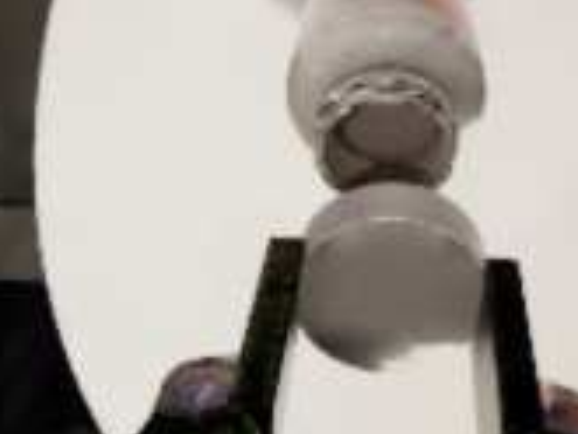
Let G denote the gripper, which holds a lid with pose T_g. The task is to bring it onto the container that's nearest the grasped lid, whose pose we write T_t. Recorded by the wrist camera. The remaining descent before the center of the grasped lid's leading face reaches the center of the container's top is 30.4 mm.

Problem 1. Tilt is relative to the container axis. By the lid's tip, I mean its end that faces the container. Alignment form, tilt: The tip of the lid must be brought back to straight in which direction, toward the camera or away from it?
The tip must be brought back 5° toward the camera.
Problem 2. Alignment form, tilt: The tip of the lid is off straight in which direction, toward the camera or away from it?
The tip is off straight by 5° away from the camera.
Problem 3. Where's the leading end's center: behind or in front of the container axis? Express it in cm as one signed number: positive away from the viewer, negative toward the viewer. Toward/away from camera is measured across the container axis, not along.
0.4
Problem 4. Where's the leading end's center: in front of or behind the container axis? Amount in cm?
Behind, 0.4 cm
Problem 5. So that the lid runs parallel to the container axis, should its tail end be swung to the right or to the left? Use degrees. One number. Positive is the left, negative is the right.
-1
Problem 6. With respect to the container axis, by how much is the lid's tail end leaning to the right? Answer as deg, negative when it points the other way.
-1
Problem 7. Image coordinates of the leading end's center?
[391, 260]
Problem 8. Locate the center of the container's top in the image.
[385, 156]
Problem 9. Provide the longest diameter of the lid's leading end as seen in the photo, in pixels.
187 px
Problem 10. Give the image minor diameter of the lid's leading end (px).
150 px
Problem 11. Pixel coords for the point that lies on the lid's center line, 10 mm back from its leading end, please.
[390, 295]
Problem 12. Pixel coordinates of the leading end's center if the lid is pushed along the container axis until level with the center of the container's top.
[392, 168]
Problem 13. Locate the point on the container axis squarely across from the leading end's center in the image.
[383, 248]
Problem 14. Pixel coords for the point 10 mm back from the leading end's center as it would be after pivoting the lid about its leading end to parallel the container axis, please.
[391, 298]
